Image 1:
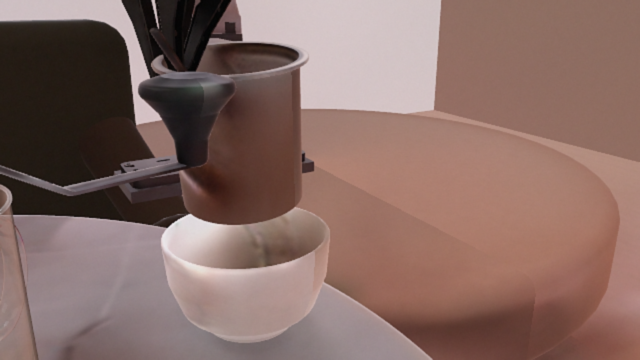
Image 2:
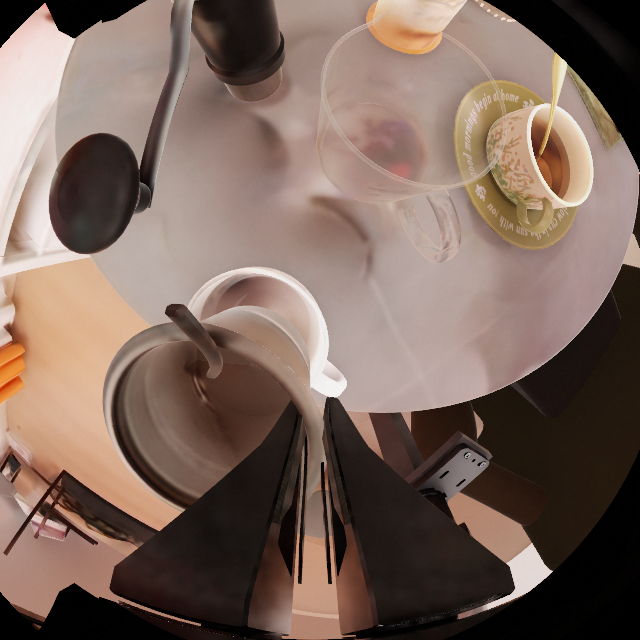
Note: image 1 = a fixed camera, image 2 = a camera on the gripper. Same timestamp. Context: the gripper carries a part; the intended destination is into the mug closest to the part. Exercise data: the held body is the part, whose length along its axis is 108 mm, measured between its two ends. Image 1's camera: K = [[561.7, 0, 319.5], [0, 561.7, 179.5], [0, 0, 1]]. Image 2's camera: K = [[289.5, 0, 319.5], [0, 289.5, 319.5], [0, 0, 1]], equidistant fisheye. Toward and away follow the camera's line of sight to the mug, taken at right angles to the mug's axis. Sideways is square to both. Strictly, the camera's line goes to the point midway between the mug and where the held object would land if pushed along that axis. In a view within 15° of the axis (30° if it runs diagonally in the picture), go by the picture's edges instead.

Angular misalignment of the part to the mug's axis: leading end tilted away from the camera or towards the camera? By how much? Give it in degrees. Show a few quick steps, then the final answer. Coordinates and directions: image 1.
If it were straight, the part would be seen about 70° from end-on
It's seen about 63° from end-on
Its rear end leans 70 - 63 = 7° towards the camera, so its leading end points away from the camera
=> 7 deg away
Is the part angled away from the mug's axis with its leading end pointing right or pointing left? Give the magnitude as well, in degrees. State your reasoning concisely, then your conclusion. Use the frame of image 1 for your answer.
Leading end at (243, 196)
50 mm back along its center line: (237, 117)
If it were straight, that would be at (240, 114)
The difference has a component of 3.5 px left
At about 1.76 px/mm, that's 3.5 / 1.76 = 2.0 mm
Its rear end leans asin(2.0 / 50) = 2° that way, so its leading end points right
=> 2 deg right
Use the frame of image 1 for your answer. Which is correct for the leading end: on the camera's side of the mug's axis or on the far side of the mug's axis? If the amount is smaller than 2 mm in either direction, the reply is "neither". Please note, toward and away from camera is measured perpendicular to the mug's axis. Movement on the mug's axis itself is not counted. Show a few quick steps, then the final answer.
Image 1: leading end at (243, 196), mug at (246, 231)
Image 2: leading end at (250, 364), mug at (251, 345)
Let g be the gap along the axis, d the offset away from image 1's camera, and s the offset to the right in image 1
s ≈ -0.8 mm
In image 1 it looks 21.7 mm out along the axis: 0.92 g + 0.4 d = 21.7
In image 2 it looks 4.0 mm across the axis (right is positive): 0.84 d - 0.54 s = 4.0
Solving: g = 21.7 mm, d = 4.2 mm
=> far side
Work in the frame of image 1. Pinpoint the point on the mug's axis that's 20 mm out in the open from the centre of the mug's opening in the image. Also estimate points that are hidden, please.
(245, 201)
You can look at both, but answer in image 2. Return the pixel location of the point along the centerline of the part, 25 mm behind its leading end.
(240, 380)
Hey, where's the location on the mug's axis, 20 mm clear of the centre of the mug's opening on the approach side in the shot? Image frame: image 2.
(246, 358)
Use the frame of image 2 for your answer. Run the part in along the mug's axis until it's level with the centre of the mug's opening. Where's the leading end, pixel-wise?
(256, 350)
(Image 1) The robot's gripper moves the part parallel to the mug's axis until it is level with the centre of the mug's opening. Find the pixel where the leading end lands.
(245, 229)
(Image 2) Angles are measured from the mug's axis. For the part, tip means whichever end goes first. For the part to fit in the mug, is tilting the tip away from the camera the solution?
No
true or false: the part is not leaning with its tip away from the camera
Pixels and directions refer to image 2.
false
